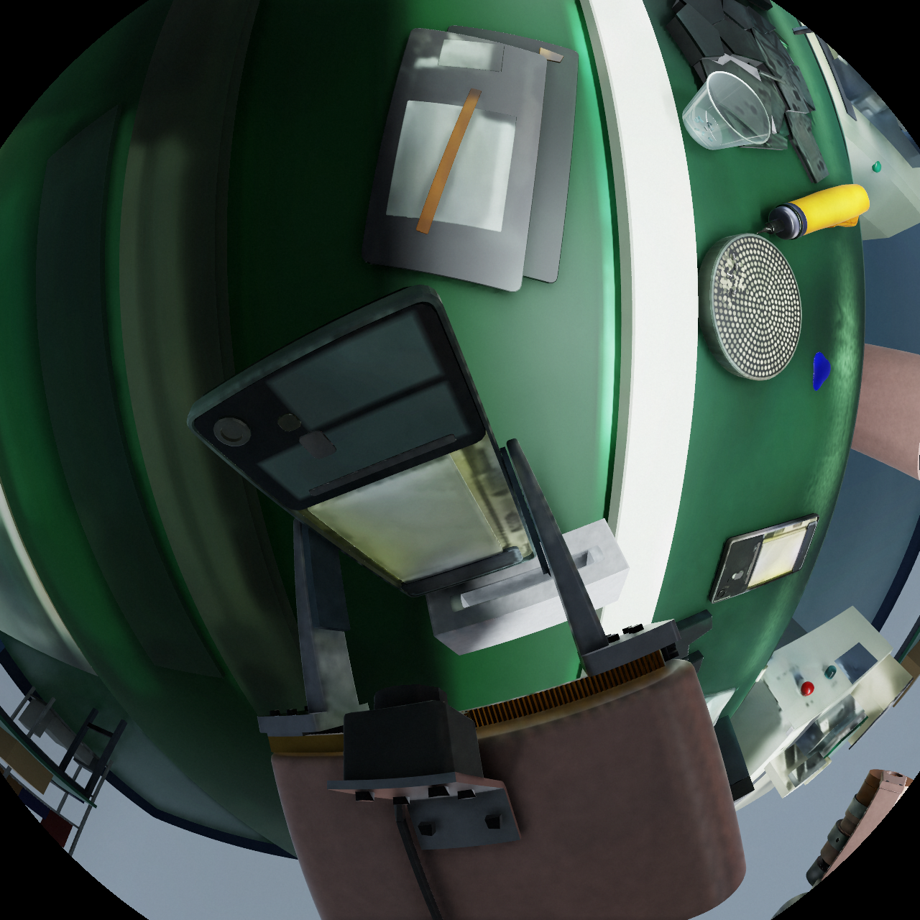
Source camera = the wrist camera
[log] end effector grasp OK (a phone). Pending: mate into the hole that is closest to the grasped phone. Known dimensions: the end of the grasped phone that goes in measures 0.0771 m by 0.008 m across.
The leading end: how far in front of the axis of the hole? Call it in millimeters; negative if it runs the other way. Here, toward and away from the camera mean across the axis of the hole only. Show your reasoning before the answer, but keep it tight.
Leading end at (472, 573), hole at (527, 579)
Gap along the axis ≈ 3.8 mm
Pushed straight in, it lands at (473, 576)
Its miss has a component of 23.7 px away from the viewer
Scale that way ≈ 1.59 px/mm
Offset = 23.7 / 1.59 = 14.9 mm
Final answer: -14.9

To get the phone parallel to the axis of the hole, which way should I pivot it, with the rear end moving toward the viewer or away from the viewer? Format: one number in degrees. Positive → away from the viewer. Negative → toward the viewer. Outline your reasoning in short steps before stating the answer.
Leading end at (472, 573)
50 mm back along its center line: (442, 540)
If it were straight, that would be at (448, 532)
The difference has a component of 5.2 px toward the viewer
At about 1.84 px/mm, that's 5.2 / 1.84 = 2.8 mm
Its rear end leans asin(2.8 / 50) = 3° that way, so its leading end points away from the viewer
Final answer: 3

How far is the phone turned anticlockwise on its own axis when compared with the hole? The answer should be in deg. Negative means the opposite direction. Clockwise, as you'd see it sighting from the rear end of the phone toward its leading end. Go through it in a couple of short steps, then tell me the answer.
Across its leading end, its midline runs from (412, 592) to (533, 552)
Matched to the hole, that would run from (413, 593) to (533, 550)
So it's rolled about 1° clockwise
Final answer: -1

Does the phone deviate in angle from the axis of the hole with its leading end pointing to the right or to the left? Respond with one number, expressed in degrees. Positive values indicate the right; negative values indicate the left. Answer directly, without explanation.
5

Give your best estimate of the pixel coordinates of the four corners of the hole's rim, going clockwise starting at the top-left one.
(459, 594), (589, 549), (594, 562), (463, 608)

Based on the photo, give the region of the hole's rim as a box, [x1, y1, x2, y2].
[459, 549, 594, 608]

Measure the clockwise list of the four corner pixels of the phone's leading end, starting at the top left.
(411, 586), (531, 546), (536, 558), (413, 598)

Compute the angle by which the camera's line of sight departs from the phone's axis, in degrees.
24°

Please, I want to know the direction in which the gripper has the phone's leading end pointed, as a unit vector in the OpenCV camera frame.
[0.30, 0.56, 0.78]

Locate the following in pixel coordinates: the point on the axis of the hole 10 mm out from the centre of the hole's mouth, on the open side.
(526, 573)

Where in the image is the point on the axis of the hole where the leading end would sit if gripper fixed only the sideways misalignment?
(527, 577)
